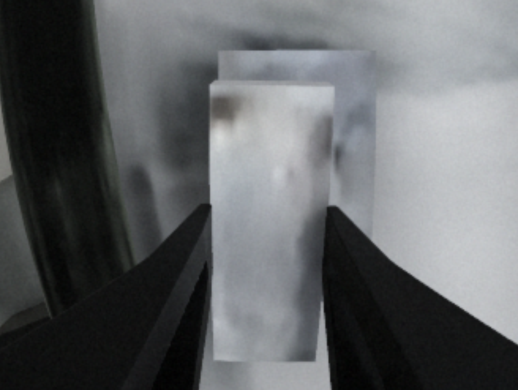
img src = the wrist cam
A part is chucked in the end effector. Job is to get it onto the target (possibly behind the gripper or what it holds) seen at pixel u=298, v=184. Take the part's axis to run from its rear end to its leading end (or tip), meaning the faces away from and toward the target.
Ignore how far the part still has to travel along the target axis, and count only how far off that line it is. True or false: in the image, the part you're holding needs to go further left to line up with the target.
False

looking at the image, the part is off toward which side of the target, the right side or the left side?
the left side

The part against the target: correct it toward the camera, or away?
toward the camera

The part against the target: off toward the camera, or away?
away

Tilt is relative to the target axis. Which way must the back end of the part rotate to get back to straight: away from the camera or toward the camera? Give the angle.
Toward the camera, 5°
